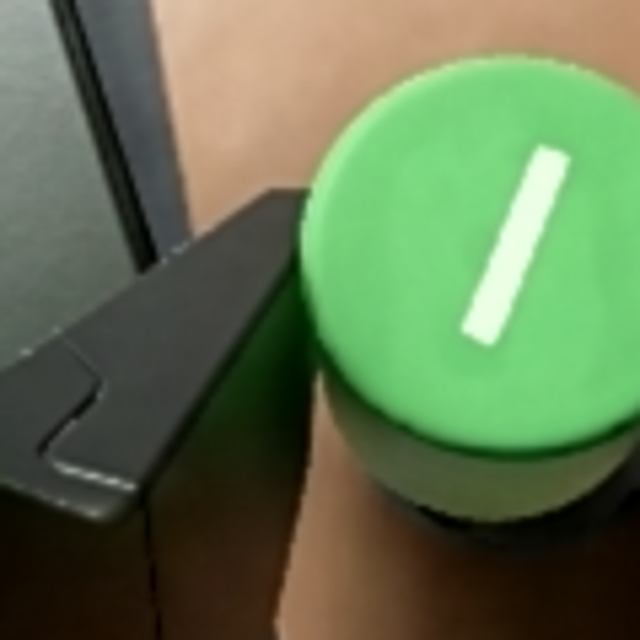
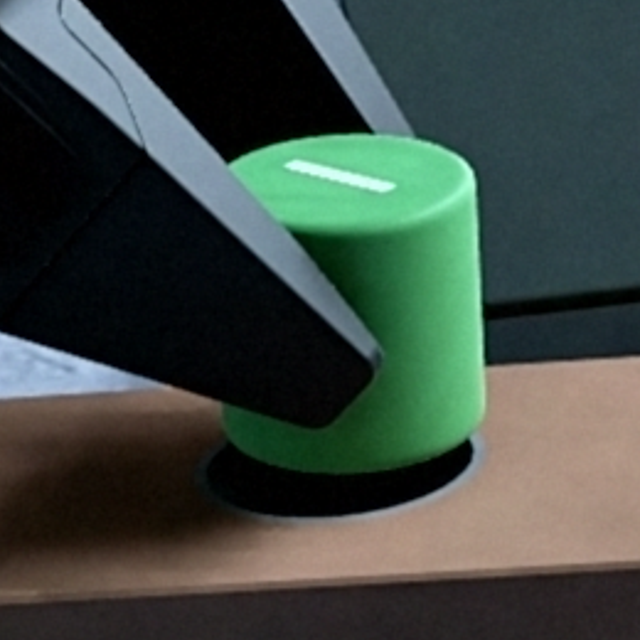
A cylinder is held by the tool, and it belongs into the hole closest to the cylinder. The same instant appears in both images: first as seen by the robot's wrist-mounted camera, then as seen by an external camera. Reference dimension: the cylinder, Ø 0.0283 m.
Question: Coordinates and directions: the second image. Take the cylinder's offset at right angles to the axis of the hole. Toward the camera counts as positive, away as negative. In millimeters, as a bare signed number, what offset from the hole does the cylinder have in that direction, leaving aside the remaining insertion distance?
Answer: -2.3
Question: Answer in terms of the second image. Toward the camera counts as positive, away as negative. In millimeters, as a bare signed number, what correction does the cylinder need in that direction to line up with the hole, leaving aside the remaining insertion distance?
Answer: 2.3
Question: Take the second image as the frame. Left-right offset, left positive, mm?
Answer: -2.0 mm
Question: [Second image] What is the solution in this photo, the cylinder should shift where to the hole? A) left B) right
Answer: A
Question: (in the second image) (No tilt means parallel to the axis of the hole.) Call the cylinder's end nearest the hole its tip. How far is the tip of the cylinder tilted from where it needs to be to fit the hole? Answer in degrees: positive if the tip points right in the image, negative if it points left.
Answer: -2°
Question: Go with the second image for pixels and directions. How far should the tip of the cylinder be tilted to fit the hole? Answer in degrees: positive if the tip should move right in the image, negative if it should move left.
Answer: +2°
